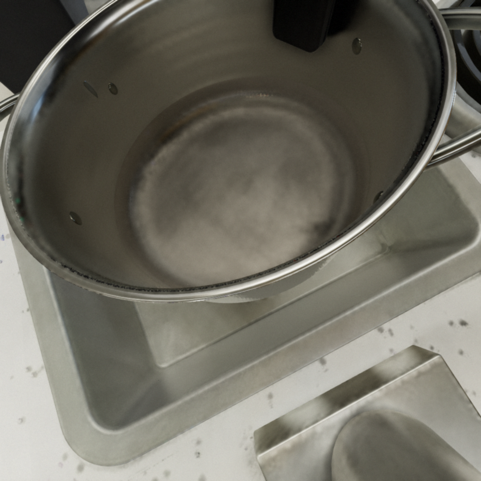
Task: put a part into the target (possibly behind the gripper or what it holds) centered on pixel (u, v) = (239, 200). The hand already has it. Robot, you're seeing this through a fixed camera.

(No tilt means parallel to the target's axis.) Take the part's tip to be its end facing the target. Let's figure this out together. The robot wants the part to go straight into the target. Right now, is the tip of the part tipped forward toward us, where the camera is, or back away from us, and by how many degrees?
Forward toward us, 7 degrees.
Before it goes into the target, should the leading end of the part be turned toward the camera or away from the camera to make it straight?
away
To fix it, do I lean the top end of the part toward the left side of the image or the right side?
Right side
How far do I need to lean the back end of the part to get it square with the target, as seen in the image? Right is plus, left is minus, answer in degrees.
9°
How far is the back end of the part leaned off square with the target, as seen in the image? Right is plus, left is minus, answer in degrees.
-9°
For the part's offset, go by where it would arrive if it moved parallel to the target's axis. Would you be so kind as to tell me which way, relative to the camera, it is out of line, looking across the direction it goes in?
Away from the camera
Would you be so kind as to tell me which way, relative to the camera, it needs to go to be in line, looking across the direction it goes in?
Toward the camera
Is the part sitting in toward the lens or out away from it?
out
